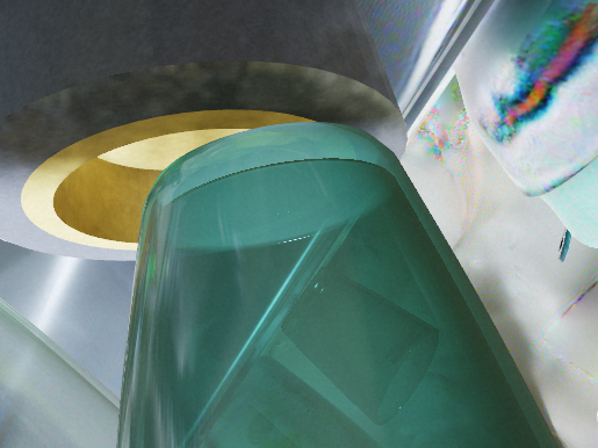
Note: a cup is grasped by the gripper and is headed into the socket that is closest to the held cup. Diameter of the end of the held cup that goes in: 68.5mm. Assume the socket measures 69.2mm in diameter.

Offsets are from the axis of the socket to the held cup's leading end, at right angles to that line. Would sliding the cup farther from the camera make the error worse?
No
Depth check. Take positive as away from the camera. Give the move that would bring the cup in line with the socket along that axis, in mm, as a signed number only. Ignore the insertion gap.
+7.5
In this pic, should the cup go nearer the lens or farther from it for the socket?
Farther
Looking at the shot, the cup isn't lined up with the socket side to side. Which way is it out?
Right
